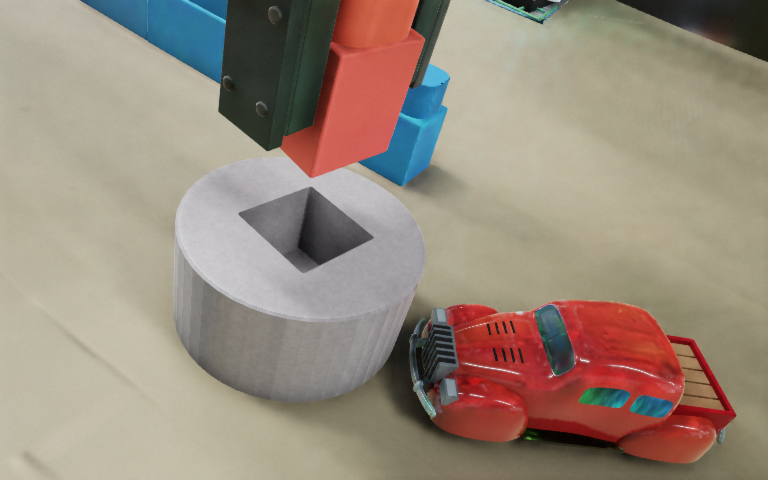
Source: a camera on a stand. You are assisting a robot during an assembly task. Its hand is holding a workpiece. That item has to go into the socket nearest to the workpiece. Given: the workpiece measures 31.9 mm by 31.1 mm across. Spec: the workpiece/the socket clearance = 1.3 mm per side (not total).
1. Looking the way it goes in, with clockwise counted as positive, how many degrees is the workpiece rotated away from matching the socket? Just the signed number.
+2.2
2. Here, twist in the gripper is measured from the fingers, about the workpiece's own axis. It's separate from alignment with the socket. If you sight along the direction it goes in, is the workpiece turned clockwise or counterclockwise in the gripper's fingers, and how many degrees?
Clockwise, 6.9 degrees
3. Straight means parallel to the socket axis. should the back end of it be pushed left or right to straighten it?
left
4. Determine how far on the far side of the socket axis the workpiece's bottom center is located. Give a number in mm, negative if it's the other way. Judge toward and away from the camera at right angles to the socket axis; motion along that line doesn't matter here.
0.3
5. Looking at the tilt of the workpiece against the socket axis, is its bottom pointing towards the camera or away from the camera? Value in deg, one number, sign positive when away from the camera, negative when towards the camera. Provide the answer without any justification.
5.5
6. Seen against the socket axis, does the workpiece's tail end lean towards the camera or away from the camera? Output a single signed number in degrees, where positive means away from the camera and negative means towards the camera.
-5.5
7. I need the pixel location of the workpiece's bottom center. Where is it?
(318, 133)
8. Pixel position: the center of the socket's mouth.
(307, 225)
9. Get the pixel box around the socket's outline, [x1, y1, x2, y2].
[236, 185, 375, 274]
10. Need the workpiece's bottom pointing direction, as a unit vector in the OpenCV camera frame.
[-0.27, 0.68, 0.68]
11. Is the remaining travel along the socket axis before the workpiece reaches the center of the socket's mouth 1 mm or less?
no
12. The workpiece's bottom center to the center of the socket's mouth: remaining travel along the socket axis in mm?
36.4 mm
